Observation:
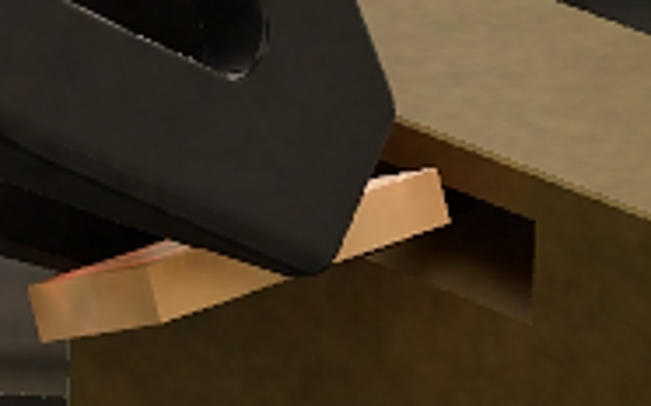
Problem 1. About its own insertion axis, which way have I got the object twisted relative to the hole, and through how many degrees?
Counterclockwise, through 25 degrees.
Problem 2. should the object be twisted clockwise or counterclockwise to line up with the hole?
clockwise
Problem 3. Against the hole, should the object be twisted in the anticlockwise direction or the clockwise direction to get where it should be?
clockwise
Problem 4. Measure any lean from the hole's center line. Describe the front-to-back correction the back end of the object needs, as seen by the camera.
Leaning away from the camera
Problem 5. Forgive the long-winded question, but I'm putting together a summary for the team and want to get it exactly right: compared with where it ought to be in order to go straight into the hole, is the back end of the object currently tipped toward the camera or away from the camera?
Toward
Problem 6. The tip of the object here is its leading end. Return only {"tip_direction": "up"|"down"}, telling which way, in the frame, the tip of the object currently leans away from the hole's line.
{"tip_direction": "down"}
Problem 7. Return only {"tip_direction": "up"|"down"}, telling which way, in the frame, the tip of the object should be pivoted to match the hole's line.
{"tip_direction": "up"}
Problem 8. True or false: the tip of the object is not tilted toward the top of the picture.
True
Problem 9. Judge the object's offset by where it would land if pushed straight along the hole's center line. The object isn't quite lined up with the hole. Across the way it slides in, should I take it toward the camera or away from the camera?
toward
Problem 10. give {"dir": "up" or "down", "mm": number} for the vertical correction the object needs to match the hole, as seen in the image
{"dir": "down", "mm": 4}
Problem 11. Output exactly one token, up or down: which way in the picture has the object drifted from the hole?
up
